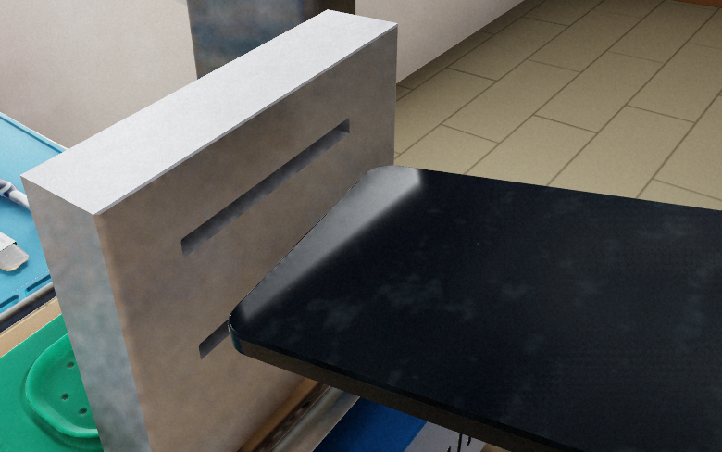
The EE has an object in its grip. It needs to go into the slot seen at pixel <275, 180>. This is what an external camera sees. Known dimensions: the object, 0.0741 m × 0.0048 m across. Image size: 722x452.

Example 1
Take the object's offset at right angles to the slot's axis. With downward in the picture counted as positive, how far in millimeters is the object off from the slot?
+11.2 mm

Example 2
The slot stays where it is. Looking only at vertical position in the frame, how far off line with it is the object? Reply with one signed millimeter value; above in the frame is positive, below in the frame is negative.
-11.2 mm

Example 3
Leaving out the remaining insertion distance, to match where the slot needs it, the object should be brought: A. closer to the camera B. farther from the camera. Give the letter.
B

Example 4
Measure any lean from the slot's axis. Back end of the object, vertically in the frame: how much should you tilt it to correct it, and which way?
10°, down

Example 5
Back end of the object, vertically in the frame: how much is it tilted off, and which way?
10°, up

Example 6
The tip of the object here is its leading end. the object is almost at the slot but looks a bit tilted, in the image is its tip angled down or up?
its tip is angled down.
